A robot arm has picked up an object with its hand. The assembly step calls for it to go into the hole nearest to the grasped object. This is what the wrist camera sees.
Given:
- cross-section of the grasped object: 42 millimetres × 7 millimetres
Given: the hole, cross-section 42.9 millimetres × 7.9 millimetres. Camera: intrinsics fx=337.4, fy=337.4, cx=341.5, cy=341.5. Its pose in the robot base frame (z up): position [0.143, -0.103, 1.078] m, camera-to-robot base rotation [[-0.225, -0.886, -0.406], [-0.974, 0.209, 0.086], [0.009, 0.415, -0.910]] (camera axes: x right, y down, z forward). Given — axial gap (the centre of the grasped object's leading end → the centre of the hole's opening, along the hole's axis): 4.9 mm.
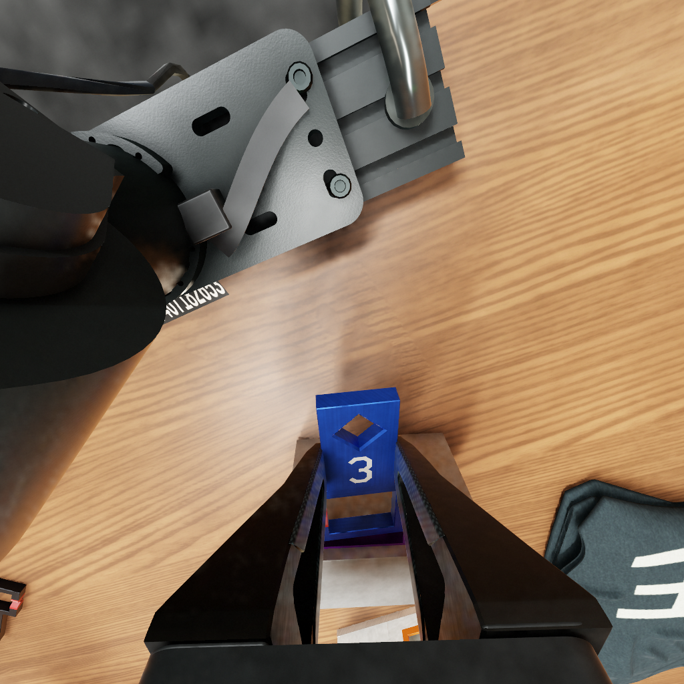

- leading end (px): (360, 529)
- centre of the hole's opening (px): (360, 537)
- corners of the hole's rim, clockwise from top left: (316, 531), (403, 527), (406, 542), (315, 547)
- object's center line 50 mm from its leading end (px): (359, 464)
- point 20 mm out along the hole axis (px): (359, 508)
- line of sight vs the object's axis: 27°
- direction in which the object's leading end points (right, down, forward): [0.05, 0.83, 0.56]
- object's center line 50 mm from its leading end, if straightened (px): (358, 448)
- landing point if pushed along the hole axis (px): (361, 536)
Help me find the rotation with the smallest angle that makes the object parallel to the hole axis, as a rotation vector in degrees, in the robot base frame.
[2, 9, 0]
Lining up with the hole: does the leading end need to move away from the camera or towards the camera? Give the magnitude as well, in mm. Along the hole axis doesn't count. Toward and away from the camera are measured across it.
towards, 1 mm
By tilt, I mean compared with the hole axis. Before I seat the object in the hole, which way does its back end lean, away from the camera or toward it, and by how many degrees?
Toward the camera, by 10 degrees.
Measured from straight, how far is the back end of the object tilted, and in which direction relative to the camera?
10°, toward the camera
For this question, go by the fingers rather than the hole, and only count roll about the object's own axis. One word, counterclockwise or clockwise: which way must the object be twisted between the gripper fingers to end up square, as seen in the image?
clockwise
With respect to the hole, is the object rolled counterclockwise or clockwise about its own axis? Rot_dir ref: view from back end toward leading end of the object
counterclockwise
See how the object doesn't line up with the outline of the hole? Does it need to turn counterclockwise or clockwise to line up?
clockwise
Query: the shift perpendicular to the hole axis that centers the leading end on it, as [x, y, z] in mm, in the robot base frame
[0.1, 0.3, 0.5]
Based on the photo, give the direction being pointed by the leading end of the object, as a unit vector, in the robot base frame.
[-0.97, 0.18, -0.17]
